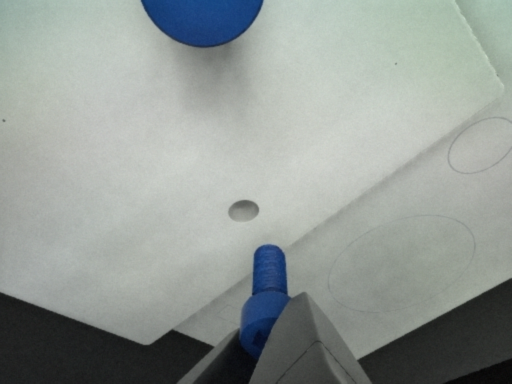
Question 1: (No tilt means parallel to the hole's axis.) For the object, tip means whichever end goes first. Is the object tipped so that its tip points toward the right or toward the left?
Its tip points toward the right.
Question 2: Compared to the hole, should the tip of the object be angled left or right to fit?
Left.
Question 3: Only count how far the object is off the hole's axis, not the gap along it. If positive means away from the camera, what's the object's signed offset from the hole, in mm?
-1.8 mm
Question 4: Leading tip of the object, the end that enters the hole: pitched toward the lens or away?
Away
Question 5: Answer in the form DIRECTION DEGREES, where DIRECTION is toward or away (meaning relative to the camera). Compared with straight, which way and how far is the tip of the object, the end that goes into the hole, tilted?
away 13.7
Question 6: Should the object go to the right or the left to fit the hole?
It should go to the left.
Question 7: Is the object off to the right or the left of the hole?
It's off to the right.
